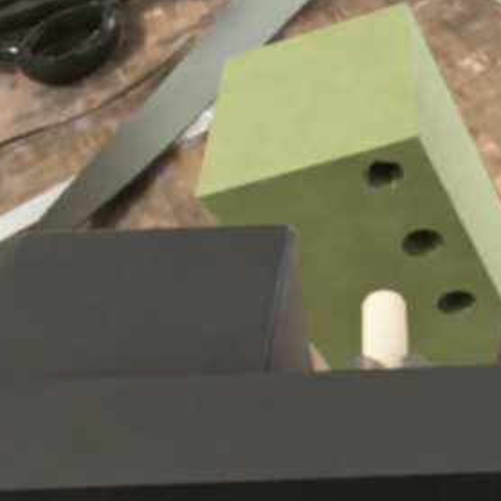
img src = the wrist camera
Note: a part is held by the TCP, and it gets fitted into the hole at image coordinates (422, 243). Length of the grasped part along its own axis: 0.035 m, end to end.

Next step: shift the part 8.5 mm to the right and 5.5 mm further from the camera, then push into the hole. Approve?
No. Swing the part's back end 13 deg nearer to the camera, pivoting on its leading end. Then make that move, and slide it straight in.
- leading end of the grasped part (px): [384, 296]
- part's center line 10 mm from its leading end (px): [385, 352]
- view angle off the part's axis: 71 deg
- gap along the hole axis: 15.1 mm
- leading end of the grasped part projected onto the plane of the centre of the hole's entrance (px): [382, 228]
